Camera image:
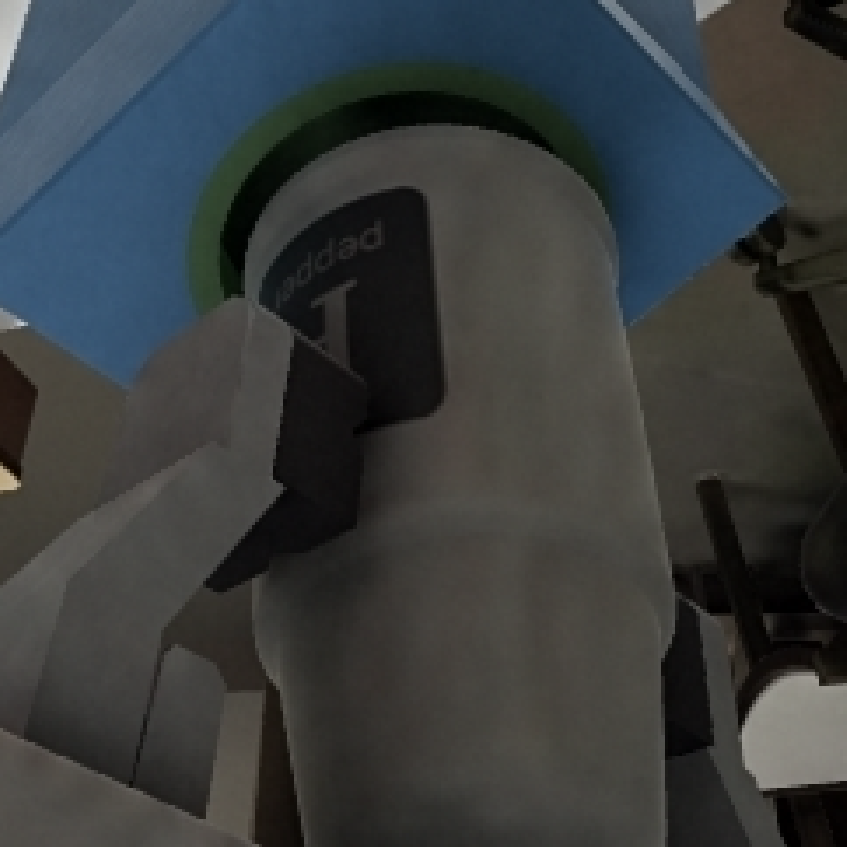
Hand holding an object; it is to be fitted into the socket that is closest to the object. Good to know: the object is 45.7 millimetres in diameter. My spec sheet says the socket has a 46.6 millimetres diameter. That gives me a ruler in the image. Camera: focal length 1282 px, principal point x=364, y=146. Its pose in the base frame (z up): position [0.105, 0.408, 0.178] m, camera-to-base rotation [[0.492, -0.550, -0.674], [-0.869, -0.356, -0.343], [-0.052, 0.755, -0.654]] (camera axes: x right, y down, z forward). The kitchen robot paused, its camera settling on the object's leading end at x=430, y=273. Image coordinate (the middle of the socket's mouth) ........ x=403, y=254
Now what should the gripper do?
Tilt the object's rear end 8 deg to the right and 4 deg toward the viewer, pivoting on its leading end. Shift the object 3 mm to the left. Then guide it straight in.

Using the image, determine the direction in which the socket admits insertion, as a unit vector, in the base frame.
[-0.37, 0.00, -0.93]

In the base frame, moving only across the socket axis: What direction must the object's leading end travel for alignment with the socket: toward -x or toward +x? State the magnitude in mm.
-x, 2 mm

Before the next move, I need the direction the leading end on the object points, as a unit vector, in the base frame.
[-0.24, -0.05, -0.97]

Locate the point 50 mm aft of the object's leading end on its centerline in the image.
x=465, y=634

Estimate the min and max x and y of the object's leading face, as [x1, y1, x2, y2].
[245, 122, 616, 400]

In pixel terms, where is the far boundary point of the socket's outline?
x=443, y=387

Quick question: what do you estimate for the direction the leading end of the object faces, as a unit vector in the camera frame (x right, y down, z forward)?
[-0.02, -0.59, 0.81]

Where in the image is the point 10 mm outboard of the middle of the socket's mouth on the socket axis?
x=417, y=301

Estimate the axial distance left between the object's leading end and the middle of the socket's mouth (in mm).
5 mm

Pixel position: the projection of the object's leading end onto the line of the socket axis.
x=410, y=277

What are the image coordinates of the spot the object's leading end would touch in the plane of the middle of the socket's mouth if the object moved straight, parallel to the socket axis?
x=423, y=249
